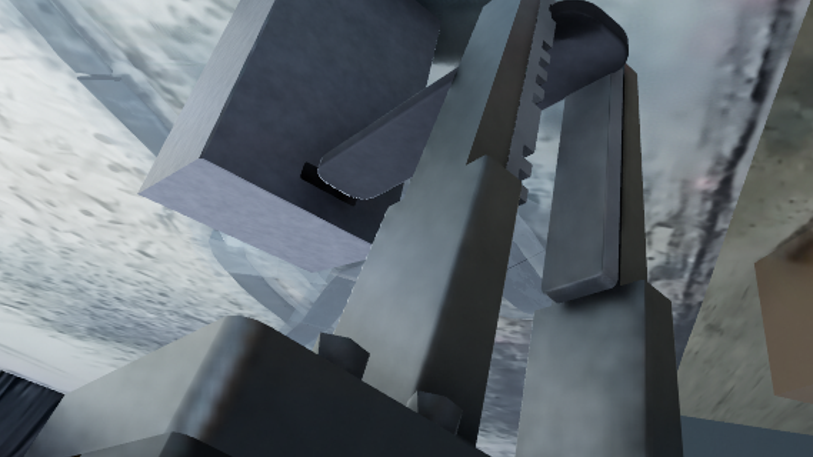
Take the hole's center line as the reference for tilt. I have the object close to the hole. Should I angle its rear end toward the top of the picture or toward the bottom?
Bottom
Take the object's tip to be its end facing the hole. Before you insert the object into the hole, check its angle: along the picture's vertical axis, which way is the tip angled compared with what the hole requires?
Down
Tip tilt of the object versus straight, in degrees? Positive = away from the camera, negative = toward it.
+2°
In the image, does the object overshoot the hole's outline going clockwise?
Yes.
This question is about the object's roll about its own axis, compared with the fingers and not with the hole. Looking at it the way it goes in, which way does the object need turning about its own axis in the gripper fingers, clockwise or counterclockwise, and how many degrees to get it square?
5° clockwise
